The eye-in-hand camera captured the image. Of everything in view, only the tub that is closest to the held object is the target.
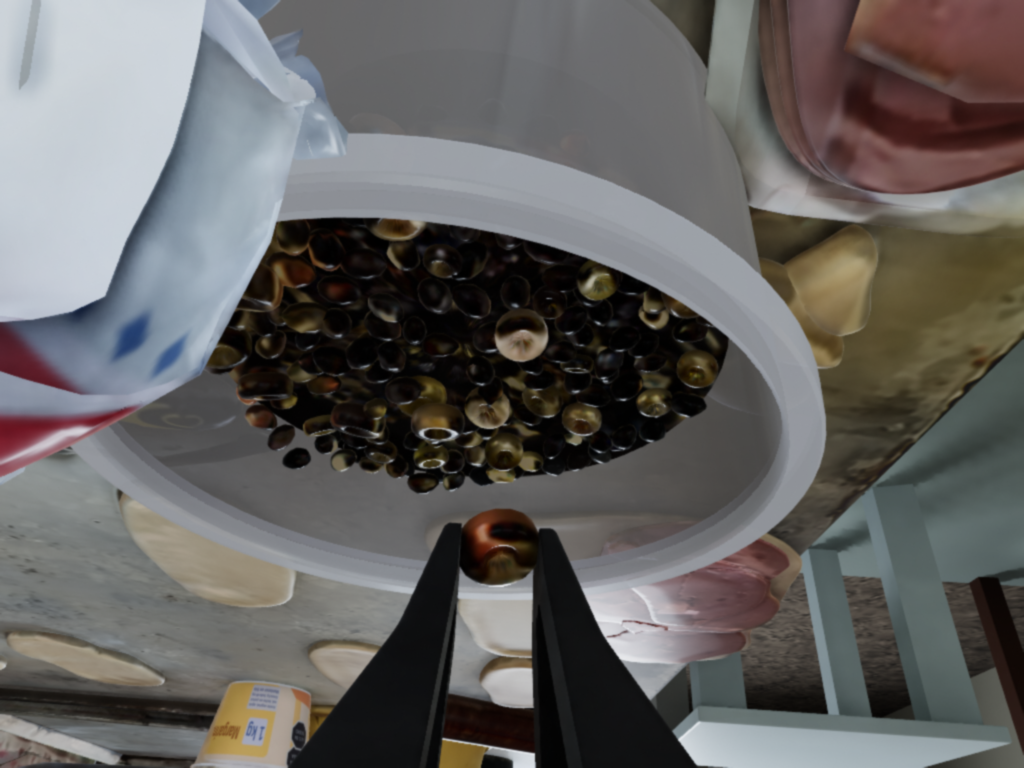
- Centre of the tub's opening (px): (436, 477)
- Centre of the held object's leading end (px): (496, 534)
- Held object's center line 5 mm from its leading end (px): (499, 551)
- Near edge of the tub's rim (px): (446, 222)
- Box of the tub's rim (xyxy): [66, 218, 787, 591]
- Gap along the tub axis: 26.1 mm
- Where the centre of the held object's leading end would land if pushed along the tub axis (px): (504, 430)
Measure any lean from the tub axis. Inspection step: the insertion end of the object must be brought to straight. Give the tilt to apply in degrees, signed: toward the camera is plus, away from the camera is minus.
22°
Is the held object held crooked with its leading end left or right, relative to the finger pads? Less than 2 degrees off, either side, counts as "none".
Left
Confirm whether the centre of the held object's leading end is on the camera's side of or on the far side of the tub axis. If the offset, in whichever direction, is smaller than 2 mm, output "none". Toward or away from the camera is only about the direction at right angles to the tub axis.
Camera's side
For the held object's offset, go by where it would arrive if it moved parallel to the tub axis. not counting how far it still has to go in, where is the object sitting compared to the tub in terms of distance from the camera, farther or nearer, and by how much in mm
nearer, 28.0 mm
